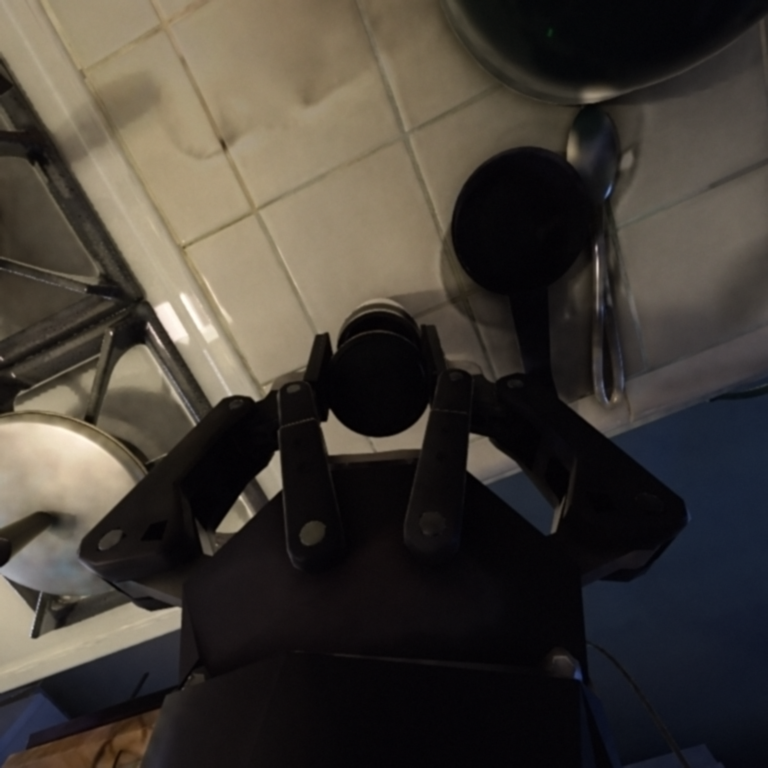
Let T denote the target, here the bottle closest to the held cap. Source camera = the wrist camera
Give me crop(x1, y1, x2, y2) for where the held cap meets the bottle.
crop(290, 310, 520, 540)
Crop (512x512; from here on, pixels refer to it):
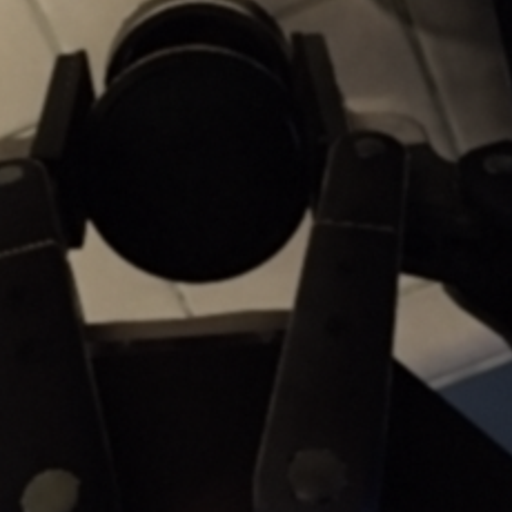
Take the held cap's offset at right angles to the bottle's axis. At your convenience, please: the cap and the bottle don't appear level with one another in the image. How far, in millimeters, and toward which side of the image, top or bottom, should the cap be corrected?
Toward the top, 10.4 mm
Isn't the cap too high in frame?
No
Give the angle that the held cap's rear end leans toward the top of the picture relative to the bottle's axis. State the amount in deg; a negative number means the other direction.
4
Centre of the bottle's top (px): (199, 99)
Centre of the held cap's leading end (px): (197, 157)
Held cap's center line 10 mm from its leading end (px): (196, 167)
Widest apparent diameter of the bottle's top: 193 px
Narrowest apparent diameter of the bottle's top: 188 px
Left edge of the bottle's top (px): (102, 99)
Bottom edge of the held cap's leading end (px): (197, 262)
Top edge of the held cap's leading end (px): (197, 45)
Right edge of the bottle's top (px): (296, 99)
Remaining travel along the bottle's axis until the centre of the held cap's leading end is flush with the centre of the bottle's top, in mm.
Hard to tell from nearly end-on: about 0 to 14 mm. A look from the side would settle it.
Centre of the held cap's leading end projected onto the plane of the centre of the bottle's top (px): (197, 148)
